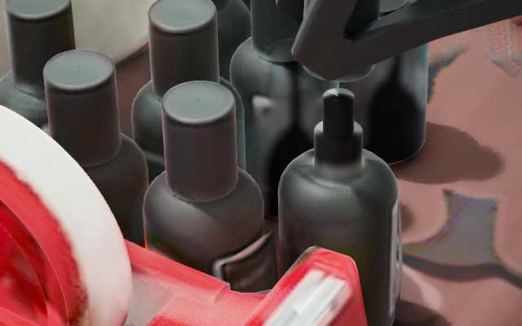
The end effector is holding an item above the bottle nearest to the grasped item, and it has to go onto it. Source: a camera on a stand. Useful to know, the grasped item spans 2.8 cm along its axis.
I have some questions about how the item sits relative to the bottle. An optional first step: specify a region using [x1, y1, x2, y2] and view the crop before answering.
[280, 30, 390, 140]
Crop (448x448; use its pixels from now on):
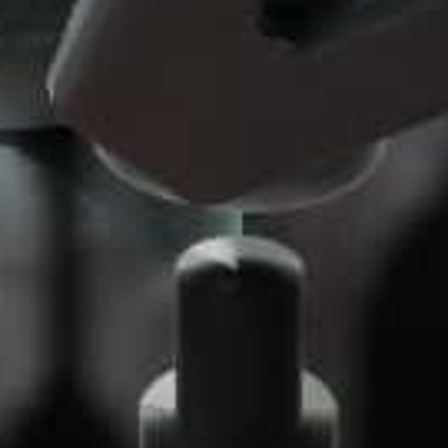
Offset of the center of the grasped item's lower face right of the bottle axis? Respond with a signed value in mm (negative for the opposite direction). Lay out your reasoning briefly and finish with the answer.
Bottom at (235,134), bottle at (238,271)
Gap along the axis ≈ 11.6 mm
Pushed straight on, it lands at (235,274)
Its miss has a component of 3.6 px left
Scale that way ≈ 14.34 px/mm
Offset = 3.6 / 14.34 = 0.3 mm
=> -0.3
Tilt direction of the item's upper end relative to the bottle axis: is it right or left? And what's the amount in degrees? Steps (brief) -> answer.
Bottom at (235,134)
10 mm back along its center line: (245,10)
If it were straight, that would be at (236,11)
The difference has a component of 9.0 px right
At about 14.69 px/mm, that's 9.0 / 14.69 = 0.6 mm
Its upper end leans asin(0.6 / 10) = 3° that way, so its bottom points left
=> right, 3°
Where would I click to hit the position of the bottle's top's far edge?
(239,235)
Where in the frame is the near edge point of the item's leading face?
(235,215)
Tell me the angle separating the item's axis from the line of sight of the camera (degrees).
58°
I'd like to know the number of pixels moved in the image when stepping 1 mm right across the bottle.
14.3
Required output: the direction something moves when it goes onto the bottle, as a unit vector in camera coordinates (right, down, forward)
[0.02, 0.81, 0.59]
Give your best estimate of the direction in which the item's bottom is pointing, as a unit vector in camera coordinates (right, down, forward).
[-0.04, 0.82, 0.57]
